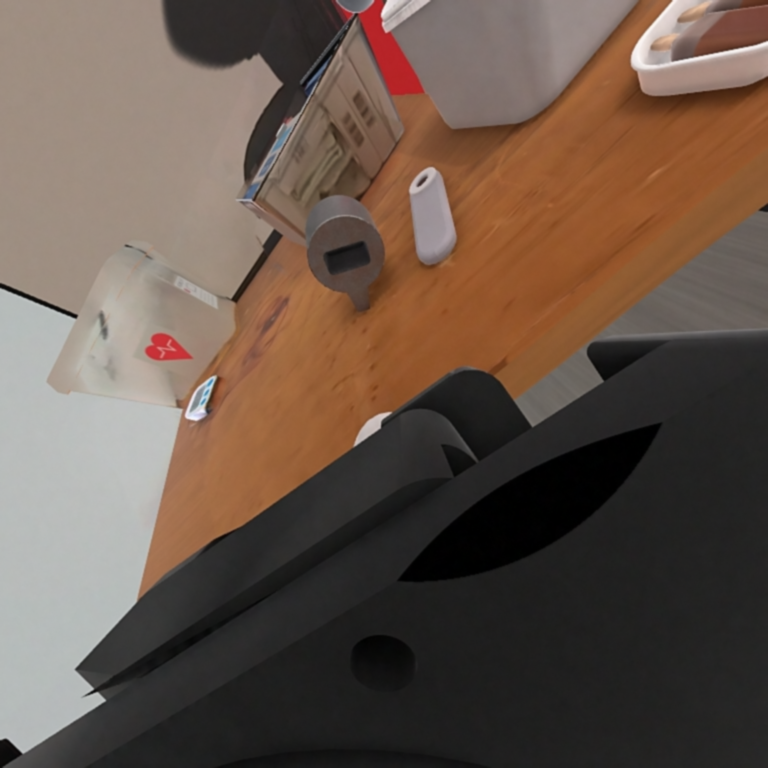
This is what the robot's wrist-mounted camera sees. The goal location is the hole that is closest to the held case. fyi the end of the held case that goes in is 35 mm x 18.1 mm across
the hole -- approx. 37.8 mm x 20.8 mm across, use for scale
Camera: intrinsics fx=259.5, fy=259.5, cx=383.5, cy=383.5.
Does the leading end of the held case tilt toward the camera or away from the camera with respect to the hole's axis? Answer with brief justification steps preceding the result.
If it were straight, the held case would be seen about 61° from end-on
It's seen about 73° from end-on
Its rear end leans 73 - 61 = 12° away from the camera, so its leading end points toward the camera
Answer: toward
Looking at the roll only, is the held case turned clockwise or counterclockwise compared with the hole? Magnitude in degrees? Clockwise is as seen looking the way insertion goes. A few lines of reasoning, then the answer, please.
Across its leading end, its midline runs from (362, 424) to (385, 415)
Matched to the hole, that would run from (361, 427) to (385, 413)
So it's rolled about 27° clockwise
Answer: clockwise, 27 degrees
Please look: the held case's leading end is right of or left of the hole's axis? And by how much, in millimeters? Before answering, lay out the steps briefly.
Leading end at (373, 420), hole at (347, 258)
Gap along the axis ≈ 155.7 mm
Pushed straight in, it lands at (338, 261)
Its miss has a component of 9.1 px left
Scale that way ≈ 1.19 px/mm
Offset = 9.1 / 1.19 = 7.6 mm
Answer: left, 7.6 mm
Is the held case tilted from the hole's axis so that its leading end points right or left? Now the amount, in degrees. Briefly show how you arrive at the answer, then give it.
Leading end at (373, 420)
10 mm back along its center line: (384, 437)
If it were straight, that would be at (378, 438)
The difference has a component of 5.9 px right
At about 2.13 px/mm, that's 5.9 / 2.13 = 2.8 mm
Its rear end leans asin(2.8 / 10) = 16° that way, so its leading end points left
Answer: left, 16 degrees
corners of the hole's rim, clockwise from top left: (321, 253), (365, 239), (371, 263), (330, 276)
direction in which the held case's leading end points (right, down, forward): [-0.49, -0.78, 0.38]
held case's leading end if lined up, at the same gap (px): (389, 415)
